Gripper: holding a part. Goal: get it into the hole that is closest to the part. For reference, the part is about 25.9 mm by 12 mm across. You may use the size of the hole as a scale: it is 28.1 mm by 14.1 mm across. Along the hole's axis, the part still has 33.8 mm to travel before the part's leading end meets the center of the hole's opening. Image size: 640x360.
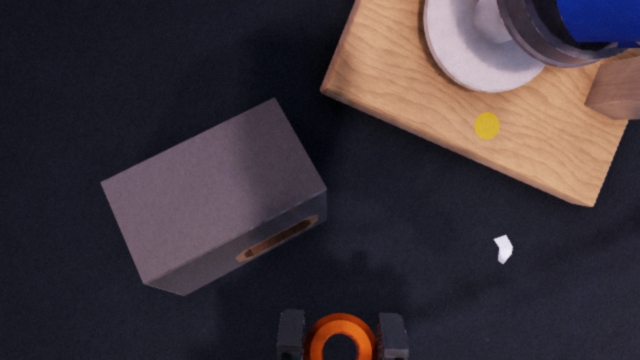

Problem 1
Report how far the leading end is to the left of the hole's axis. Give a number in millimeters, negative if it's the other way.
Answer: -1
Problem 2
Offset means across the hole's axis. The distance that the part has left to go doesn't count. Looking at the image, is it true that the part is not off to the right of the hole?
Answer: No
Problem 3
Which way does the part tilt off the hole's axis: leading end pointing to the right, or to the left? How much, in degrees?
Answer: 0.2° right
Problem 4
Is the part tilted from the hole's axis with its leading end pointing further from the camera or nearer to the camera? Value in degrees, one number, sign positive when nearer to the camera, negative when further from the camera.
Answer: 0.3
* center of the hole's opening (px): (278, 238)
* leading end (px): (322, 318)
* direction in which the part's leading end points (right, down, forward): [-0.47, -0.84, 0.27]
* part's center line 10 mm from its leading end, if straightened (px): (336, 344)
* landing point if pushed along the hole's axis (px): (279, 236)
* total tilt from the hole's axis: 0.3°
